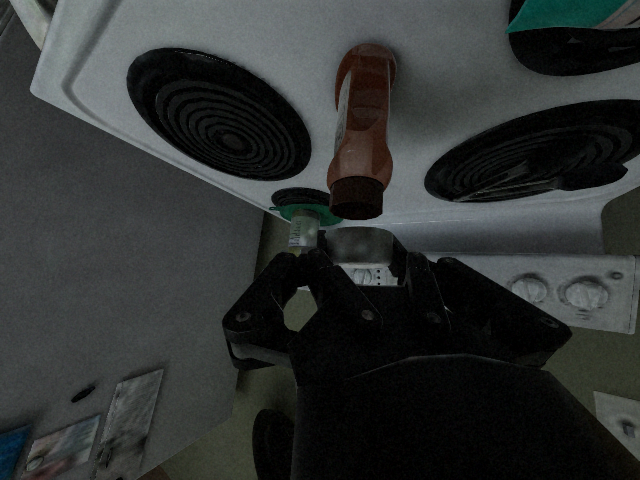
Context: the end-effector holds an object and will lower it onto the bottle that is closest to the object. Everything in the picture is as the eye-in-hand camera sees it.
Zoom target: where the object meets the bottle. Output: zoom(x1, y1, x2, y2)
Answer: zoom(290, 180, 400, 290)
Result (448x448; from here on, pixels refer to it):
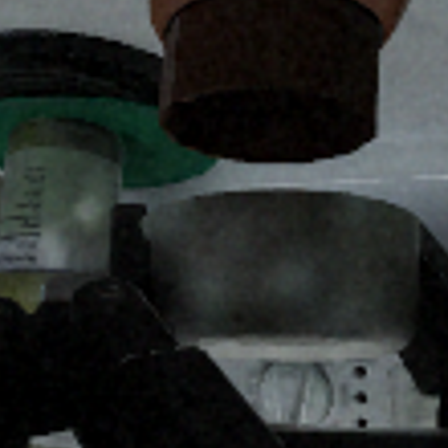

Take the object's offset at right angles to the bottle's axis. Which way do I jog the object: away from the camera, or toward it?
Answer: away

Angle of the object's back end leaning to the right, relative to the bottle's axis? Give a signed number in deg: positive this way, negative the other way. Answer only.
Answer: 3

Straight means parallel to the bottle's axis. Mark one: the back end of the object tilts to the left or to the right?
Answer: right
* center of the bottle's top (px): (265, 130)
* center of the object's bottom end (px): (274, 228)
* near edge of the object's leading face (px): (278, 187)
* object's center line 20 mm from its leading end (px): (274, 328)
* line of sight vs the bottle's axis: 69°
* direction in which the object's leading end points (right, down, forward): [0.05, -0.97, 0.23]
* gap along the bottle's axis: 25 mm
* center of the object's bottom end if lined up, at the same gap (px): (258, 239)
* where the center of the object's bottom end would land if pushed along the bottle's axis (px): (282, 112)
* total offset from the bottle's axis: 11 mm
